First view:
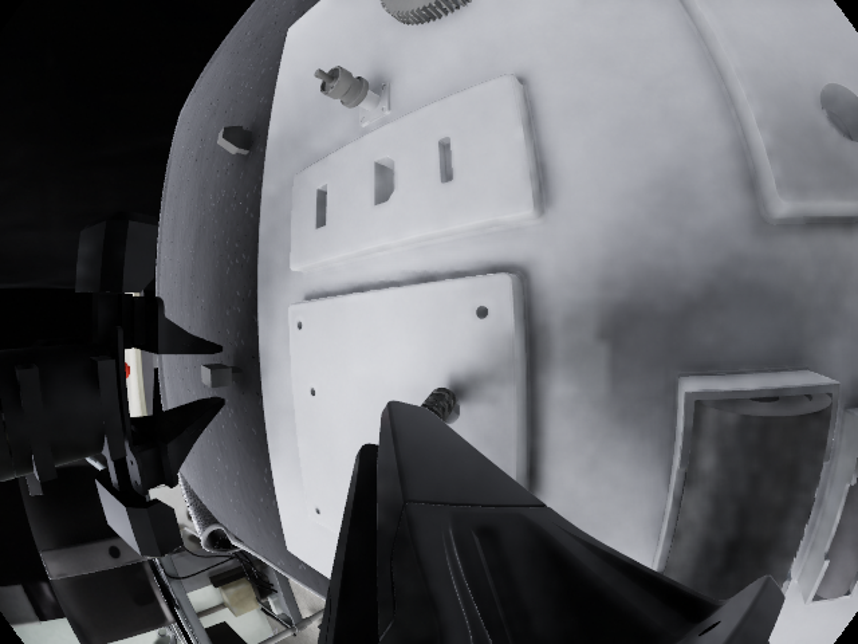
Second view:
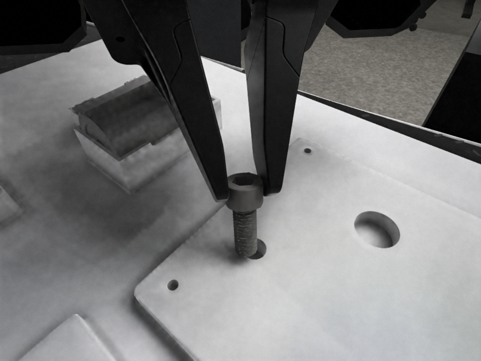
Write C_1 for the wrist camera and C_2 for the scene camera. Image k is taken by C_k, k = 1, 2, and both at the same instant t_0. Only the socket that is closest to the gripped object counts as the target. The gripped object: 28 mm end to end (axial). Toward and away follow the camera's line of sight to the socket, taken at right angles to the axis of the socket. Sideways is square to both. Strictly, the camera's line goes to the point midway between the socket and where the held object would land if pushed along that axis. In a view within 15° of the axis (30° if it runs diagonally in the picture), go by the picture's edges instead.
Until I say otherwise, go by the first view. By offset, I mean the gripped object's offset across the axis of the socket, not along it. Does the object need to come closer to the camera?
No.

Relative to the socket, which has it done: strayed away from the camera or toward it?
toward

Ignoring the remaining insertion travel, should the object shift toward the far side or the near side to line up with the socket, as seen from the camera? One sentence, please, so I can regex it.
It should shift toward the far side.

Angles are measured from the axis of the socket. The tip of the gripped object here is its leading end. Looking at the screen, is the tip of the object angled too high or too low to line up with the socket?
Too high

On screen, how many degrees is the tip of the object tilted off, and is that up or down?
18.1°, up

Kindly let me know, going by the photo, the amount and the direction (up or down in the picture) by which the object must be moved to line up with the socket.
Down, 3 mm

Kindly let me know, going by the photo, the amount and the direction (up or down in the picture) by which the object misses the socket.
Up, 3 mm

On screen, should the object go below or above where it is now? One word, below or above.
below

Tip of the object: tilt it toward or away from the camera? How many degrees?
Toward, 8.5°
